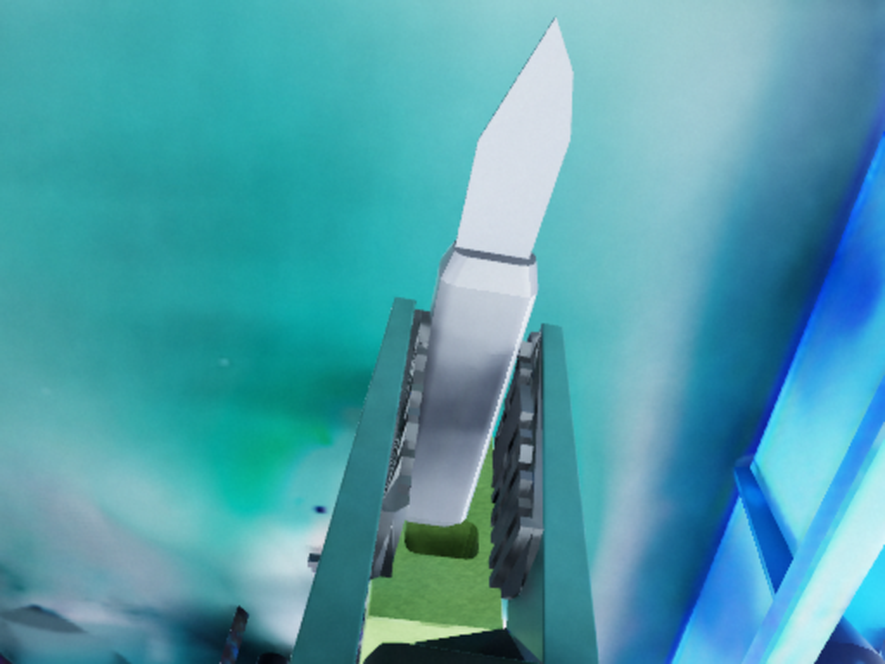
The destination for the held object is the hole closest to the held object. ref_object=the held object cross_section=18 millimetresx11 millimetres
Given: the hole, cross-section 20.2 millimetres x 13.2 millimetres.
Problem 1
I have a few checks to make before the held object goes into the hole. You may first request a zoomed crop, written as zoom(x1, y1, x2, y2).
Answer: zoom(210, 150, 710, 650)
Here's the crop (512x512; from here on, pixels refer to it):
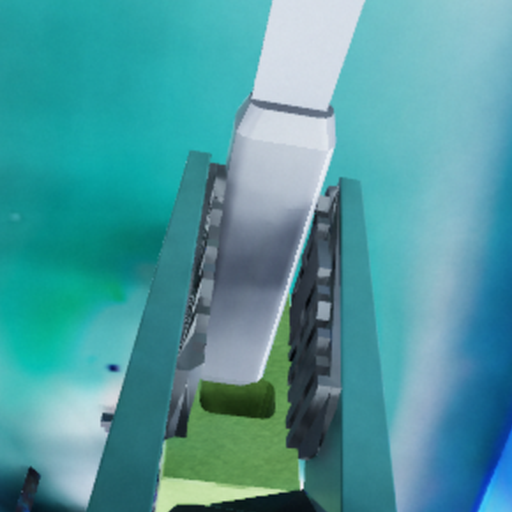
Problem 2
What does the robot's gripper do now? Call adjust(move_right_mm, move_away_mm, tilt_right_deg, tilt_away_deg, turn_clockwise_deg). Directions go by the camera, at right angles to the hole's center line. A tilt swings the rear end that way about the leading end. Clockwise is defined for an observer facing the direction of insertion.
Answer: adjust(5.0, 11.3, -2, 5, 0)
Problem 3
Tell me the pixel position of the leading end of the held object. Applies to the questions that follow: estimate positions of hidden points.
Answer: [223, 368]
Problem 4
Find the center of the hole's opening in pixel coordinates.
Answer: [237, 395]
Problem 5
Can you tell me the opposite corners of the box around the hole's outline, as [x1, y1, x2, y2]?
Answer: [198, 372, 275, 420]
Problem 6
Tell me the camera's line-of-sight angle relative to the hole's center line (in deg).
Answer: 40 degrees
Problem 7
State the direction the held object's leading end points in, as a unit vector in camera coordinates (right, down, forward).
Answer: [-0.17, 0.75, 0.63]
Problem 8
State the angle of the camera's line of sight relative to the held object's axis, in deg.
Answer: 37 degrees
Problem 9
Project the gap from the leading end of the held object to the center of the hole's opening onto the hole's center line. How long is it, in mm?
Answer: 21.5 mm
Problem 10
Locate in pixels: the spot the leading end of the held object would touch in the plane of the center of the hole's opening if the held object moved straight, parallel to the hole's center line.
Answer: [211, 425]
